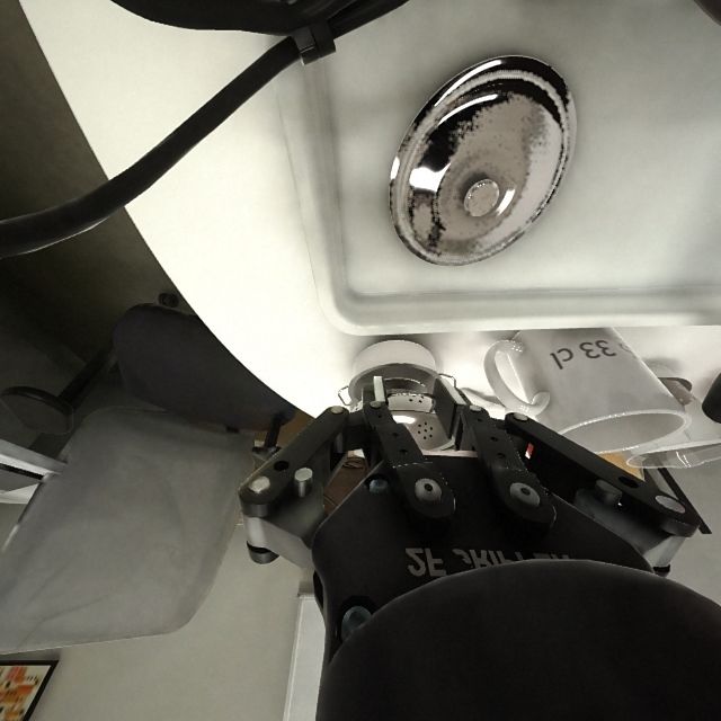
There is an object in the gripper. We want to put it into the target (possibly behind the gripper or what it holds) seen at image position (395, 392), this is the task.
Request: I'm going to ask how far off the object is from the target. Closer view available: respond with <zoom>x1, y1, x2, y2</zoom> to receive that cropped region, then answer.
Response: <zoom>330, 290, 500, 460</zoom>
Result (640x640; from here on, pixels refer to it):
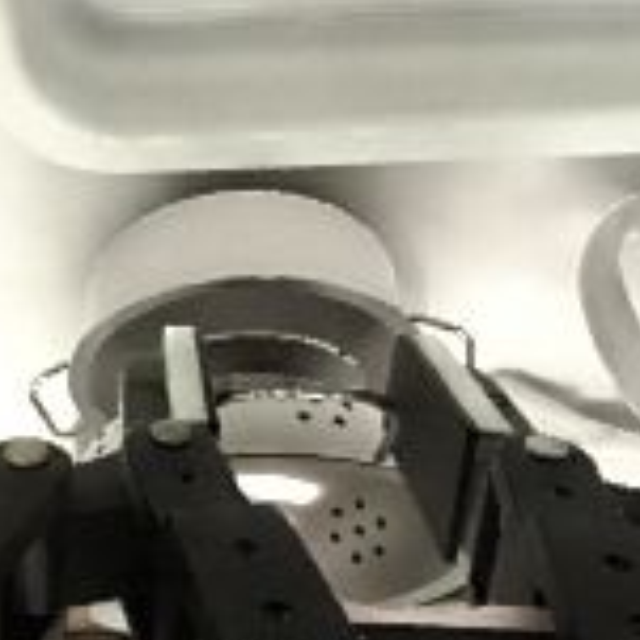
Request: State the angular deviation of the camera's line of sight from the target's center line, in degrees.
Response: 59
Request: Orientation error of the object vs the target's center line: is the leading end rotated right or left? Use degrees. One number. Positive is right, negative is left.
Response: 1
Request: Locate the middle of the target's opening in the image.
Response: (245, 388)
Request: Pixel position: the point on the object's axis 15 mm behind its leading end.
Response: (250, 451)
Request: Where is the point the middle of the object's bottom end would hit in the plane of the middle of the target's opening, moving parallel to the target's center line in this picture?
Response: (243, 330)
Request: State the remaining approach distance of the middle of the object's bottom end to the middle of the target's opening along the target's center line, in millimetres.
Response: 19 mm
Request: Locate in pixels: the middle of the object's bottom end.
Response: (247, 394)
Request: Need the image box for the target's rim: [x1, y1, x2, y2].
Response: [84, 289, 412, 462]
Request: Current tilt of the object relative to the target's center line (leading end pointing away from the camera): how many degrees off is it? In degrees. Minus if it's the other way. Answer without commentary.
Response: -2
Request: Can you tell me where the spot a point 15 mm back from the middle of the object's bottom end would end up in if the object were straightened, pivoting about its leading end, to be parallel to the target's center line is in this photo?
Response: (251, 450)
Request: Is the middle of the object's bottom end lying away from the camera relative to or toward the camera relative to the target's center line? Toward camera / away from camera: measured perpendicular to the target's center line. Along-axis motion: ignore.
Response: Toward
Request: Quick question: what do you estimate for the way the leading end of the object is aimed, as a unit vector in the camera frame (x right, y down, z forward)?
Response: [0.04, -0.80, 0.60]
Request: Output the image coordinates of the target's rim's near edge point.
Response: (238, 290)
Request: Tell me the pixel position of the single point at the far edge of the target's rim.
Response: (250, 462)
